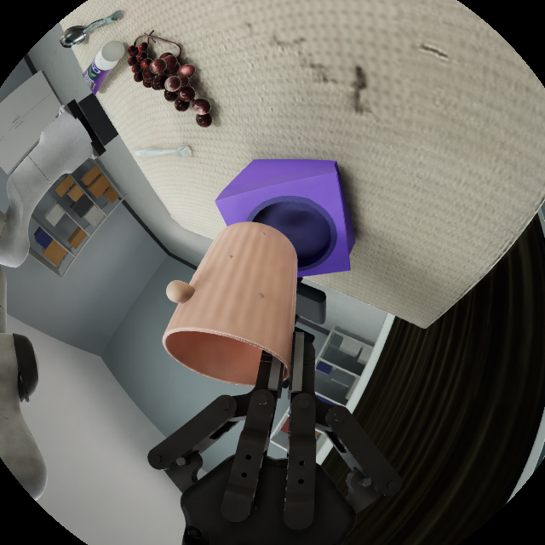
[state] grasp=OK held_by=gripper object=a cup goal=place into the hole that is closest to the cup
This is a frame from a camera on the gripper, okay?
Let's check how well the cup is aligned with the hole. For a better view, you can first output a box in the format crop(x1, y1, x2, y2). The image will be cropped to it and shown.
crop(140, 110, 420, 390)
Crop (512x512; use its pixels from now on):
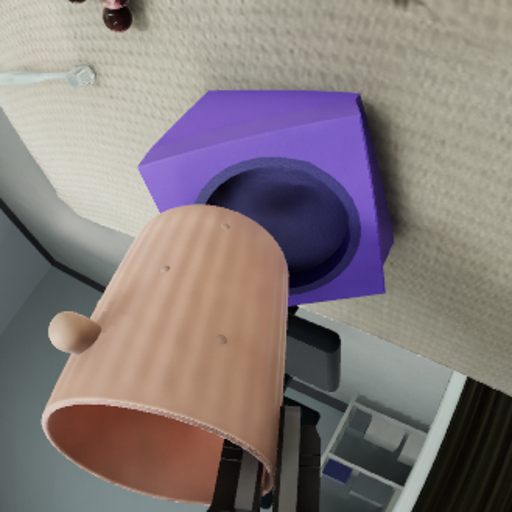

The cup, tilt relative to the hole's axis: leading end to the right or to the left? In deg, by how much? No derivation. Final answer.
right, 0.8°

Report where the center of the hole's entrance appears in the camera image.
(274, 233)

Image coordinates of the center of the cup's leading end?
(209, 270)

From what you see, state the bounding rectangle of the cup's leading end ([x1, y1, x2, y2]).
[134, 203, 287, 323]

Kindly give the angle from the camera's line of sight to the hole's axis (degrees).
36.2°

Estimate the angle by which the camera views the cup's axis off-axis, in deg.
42.4°

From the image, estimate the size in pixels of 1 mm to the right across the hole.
1.9

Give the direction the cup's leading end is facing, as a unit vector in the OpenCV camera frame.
[0.13, -0.69, 0.71]

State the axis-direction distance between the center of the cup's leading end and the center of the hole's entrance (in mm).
35 mm

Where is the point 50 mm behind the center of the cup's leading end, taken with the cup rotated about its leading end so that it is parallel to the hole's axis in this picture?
(186, 355)

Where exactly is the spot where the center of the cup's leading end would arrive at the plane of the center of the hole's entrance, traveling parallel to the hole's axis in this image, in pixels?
(221, 227)

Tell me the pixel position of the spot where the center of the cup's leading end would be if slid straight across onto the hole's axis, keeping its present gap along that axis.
(269, 277)
